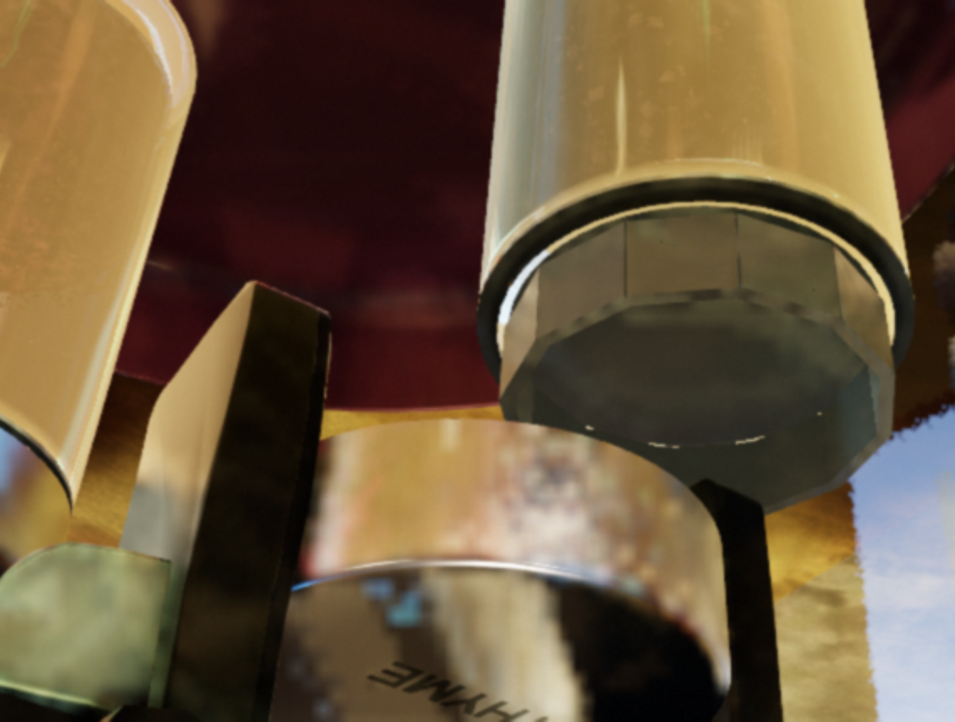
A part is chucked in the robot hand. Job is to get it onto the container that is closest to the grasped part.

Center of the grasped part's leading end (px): [473, 562]
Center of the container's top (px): [698, 419]
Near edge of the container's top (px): [714, 285]
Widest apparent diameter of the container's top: 396 px
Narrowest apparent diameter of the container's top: 234 px
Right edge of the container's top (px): [897, 422]
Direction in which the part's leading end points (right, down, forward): [-0.03, -0.79, 0.62]
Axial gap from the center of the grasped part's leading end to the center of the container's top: 15.7 mm
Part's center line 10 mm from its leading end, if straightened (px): [465, 666]
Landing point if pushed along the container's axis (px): [485, 417]
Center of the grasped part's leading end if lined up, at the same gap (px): [704, 563]
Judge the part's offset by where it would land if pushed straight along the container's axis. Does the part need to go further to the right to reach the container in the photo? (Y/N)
Y
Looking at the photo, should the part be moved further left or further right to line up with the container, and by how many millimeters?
Further right, 20.2 mm
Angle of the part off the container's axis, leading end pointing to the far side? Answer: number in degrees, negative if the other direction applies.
-1
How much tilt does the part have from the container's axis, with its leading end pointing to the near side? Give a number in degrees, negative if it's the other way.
1
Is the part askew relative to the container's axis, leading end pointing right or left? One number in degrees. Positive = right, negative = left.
-1
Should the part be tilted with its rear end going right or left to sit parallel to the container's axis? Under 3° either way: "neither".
neither
